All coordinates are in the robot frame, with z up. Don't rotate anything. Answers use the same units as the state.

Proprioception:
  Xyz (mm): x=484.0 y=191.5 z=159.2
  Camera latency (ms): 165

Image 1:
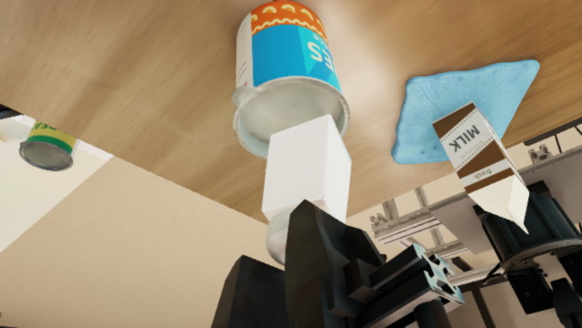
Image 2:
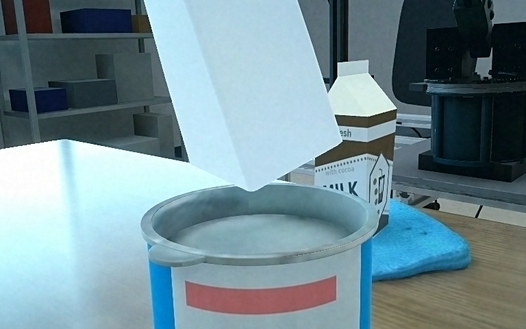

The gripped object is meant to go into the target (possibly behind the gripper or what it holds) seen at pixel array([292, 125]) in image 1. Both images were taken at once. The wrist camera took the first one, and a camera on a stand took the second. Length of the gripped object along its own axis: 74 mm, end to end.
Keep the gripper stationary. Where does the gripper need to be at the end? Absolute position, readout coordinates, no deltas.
x=484.0 y=191.5 z=159.2
